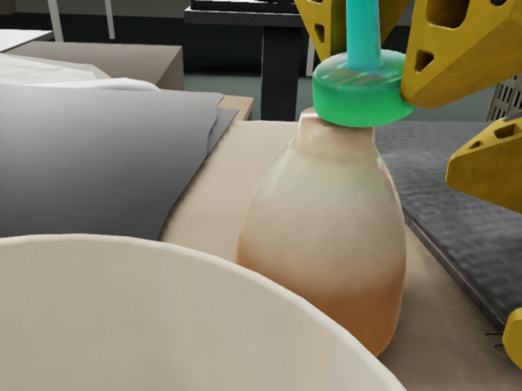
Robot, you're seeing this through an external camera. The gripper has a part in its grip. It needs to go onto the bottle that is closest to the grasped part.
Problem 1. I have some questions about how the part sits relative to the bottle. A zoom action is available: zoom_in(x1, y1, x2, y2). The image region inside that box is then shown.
zoom_in(250, 0, 470, 220)
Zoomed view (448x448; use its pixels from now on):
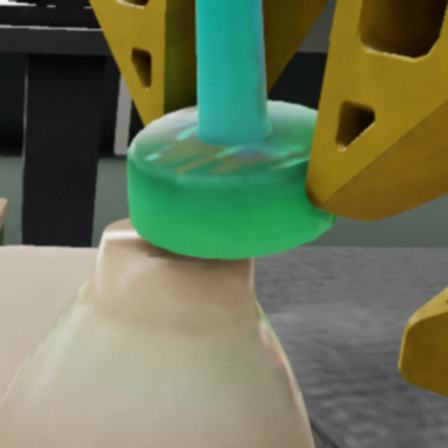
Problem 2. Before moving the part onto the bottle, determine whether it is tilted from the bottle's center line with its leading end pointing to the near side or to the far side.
far side
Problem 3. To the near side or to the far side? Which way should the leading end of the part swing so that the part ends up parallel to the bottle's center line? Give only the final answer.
near side
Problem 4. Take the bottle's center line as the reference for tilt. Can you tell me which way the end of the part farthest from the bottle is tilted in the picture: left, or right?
Left
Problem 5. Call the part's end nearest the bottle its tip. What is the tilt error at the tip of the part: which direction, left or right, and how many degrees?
Right, 8°
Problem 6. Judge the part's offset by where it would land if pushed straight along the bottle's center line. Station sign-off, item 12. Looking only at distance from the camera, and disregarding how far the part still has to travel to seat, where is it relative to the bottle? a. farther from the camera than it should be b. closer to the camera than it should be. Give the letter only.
b
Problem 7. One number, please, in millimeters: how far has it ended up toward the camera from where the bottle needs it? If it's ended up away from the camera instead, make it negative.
+1.3 mm
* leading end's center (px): (232, 211)
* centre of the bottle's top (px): (177, 238)
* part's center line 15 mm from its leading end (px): (233, 117)
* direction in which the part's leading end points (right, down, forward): [0.14, 0.79, 0.60]
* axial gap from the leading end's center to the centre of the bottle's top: 5.5 mm
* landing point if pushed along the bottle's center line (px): (227, 245)
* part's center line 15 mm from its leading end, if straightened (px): (248, 112)
